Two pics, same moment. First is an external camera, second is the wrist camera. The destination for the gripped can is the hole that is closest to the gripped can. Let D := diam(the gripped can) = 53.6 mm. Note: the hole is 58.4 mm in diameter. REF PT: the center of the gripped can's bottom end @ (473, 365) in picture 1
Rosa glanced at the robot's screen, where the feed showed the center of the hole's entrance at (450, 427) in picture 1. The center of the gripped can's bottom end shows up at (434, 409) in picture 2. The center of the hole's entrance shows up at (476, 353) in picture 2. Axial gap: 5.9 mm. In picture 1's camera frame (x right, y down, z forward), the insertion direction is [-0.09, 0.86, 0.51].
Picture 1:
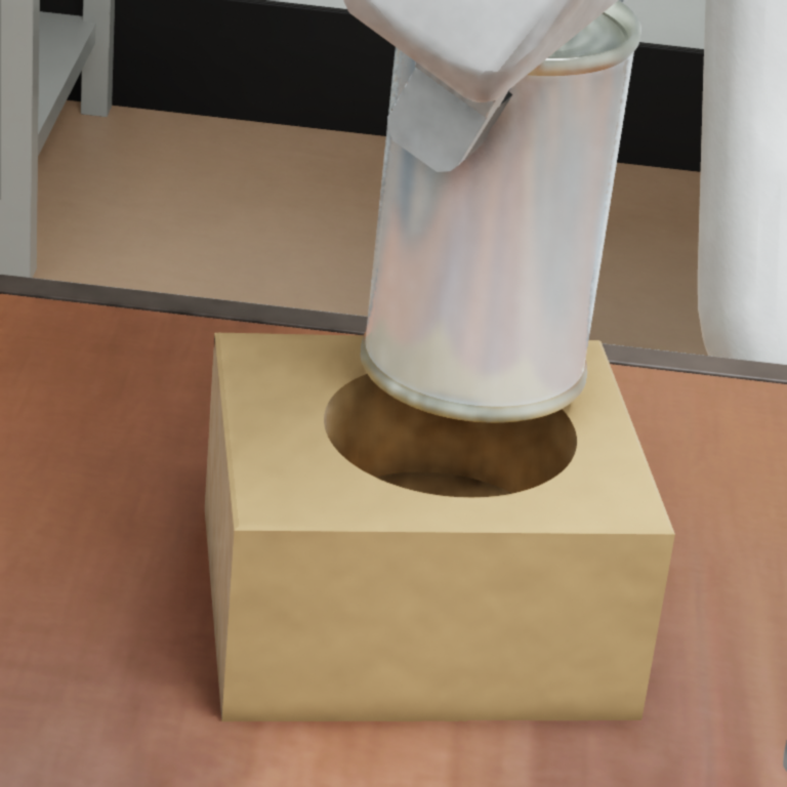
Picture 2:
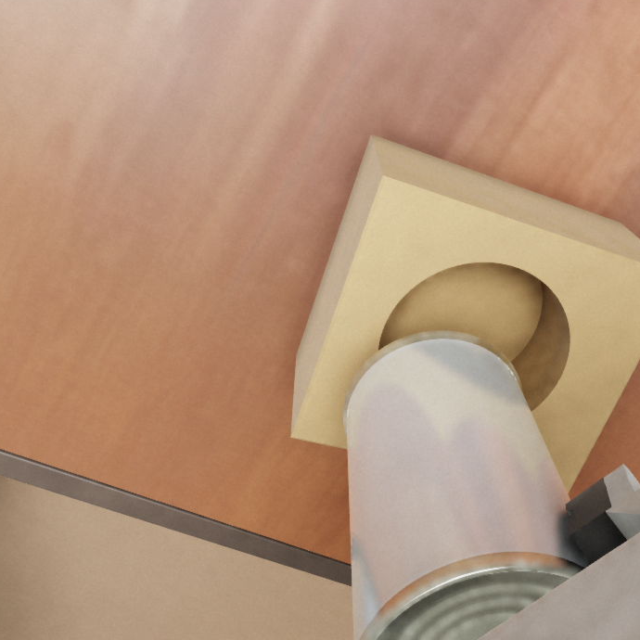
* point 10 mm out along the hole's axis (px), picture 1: (455, 390)
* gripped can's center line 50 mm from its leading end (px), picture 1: (498, 172)
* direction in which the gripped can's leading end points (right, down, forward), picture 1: [-0.10, 0.86, 0.50]
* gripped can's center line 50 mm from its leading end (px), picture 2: (462, 527)
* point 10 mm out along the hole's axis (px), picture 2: (482, 370)
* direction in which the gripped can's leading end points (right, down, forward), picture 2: [-0.17, -0.43, 0.89]
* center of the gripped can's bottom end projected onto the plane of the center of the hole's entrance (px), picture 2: (431, 398)
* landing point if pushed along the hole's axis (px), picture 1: (470, 387)

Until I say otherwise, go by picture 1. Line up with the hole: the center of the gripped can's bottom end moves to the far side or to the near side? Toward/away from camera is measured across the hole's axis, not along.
near side

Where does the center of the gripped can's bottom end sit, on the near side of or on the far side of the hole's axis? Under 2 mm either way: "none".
far side

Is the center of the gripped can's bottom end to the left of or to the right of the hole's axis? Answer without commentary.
right

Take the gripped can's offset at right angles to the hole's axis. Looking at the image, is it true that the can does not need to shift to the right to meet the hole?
Yes

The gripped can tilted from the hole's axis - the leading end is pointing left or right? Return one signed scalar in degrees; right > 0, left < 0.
0

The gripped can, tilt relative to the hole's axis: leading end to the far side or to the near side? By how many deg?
0°

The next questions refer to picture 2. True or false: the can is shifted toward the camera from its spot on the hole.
False

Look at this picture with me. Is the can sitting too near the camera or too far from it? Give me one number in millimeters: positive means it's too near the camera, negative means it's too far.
-10 mm
